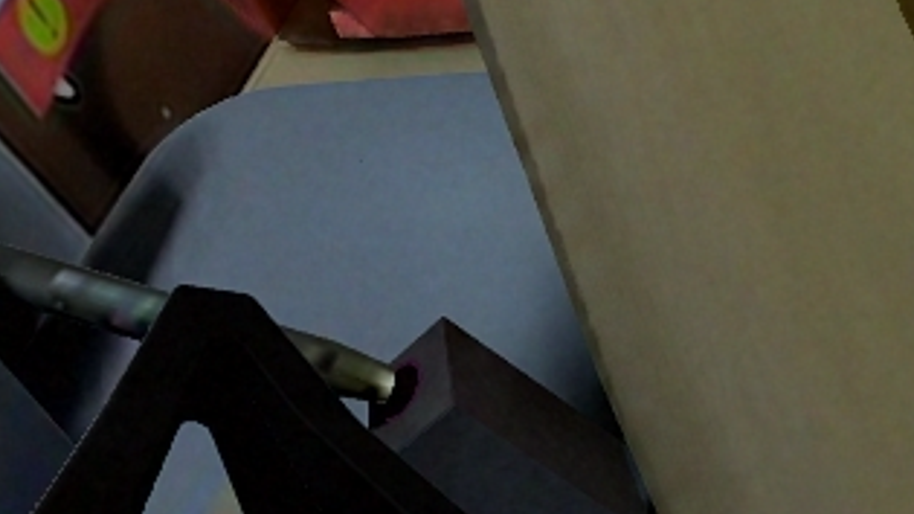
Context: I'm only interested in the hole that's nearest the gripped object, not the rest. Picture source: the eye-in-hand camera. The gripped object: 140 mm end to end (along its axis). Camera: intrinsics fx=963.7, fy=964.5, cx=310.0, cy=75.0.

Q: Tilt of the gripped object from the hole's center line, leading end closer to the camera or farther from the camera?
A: Closer
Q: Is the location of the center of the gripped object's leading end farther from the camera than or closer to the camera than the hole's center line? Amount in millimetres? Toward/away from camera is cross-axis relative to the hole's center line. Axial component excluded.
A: Closer, 3 mm
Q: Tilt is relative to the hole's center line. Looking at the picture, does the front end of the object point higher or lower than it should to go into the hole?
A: higher
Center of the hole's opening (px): [399, 390]
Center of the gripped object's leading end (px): [388, 384]
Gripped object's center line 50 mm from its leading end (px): [113, 304]
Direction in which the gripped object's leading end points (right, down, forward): [0.95, 0.31, 0.11]
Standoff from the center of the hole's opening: 4 mm
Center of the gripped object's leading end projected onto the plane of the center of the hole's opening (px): [405, 396]
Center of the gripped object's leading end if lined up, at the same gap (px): [381, 379]
